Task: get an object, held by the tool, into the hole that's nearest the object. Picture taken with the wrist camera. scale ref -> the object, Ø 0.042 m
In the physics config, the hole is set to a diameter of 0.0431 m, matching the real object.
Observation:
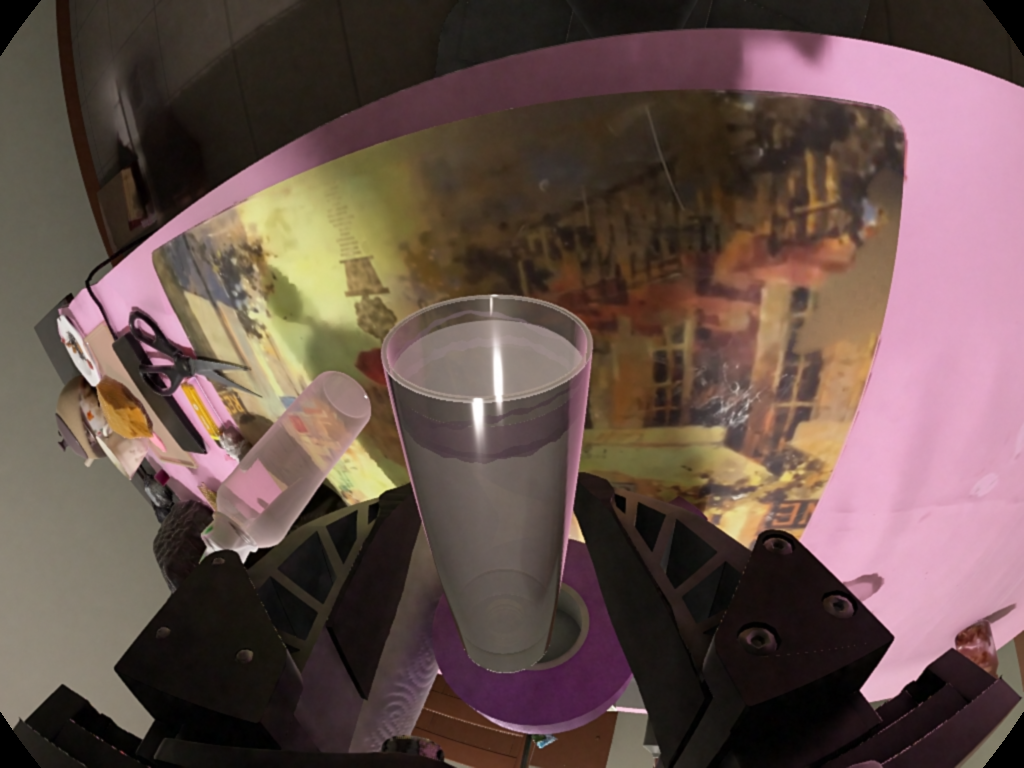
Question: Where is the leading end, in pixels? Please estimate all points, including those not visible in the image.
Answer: (505, 631)
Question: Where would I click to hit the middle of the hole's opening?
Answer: (536, 622)
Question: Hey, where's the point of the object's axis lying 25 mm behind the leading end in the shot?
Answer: (504, 610)
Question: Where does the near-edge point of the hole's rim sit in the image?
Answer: (552, 660)
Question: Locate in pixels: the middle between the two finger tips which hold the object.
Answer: (497, 504)
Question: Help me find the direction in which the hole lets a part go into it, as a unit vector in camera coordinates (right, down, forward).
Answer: [0.15, 0.81, 0.57]
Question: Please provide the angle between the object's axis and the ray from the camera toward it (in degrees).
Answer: 21
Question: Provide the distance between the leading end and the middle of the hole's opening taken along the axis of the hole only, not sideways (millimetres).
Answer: 6
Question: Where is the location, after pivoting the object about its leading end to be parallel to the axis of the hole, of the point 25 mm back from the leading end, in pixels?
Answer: (495, 610)
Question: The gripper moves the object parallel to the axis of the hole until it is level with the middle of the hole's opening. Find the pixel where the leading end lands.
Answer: (507, 635)
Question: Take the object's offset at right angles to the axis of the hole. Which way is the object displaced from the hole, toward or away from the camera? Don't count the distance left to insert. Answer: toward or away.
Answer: toward
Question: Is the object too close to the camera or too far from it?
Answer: Too close
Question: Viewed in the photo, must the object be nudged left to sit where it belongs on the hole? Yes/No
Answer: No
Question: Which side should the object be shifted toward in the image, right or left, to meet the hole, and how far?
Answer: Right, 15 mm
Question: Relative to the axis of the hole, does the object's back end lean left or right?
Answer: right
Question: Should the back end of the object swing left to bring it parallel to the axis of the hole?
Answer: yes
